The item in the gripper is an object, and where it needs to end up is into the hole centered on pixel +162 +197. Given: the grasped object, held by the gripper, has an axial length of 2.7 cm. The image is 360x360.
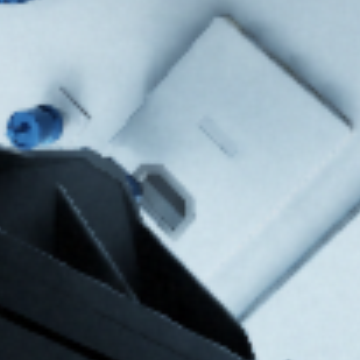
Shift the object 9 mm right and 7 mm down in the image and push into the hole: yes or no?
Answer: No. Swing the object's rear end 3 deg down in the image, pivoting on its leading end. Then make that move, and push it straight in.

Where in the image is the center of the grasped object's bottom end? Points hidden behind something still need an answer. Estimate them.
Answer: (118, 179)

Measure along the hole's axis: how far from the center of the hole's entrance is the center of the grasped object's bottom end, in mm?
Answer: Can't tell exactly at this size: probably 8 to 27 mm. A closer look would settle it.

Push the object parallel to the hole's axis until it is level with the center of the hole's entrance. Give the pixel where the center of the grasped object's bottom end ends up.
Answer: (134, 170)
